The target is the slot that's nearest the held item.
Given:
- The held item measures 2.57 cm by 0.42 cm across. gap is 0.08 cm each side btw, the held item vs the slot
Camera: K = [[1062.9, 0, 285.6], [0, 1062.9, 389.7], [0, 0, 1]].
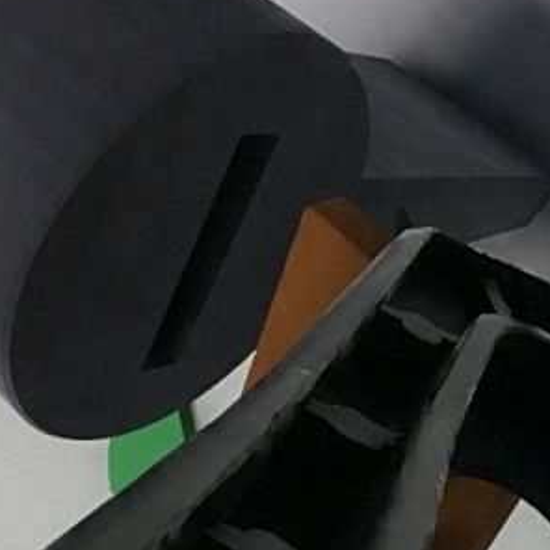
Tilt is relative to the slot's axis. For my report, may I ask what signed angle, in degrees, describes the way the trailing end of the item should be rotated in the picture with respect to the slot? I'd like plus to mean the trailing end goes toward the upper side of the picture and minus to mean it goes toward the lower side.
+3°
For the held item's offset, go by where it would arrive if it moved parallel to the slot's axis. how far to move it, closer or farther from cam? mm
farther, 6.7 mm
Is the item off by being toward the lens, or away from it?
Toward the lens, 6.7 mm.
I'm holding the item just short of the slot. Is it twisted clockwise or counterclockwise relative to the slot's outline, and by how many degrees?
Counterclockwise, 12 degrees.
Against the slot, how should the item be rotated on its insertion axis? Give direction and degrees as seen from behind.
Clockwise 12°
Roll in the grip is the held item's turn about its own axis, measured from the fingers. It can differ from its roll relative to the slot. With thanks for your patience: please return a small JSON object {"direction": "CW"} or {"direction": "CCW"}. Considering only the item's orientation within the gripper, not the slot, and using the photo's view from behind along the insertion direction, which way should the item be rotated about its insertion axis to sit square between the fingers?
{"direction": "CW"}
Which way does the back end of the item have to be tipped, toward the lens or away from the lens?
Away from the lens
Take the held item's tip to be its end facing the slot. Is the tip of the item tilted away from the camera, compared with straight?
Yes
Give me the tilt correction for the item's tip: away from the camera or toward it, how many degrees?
Toward the camera, 4°
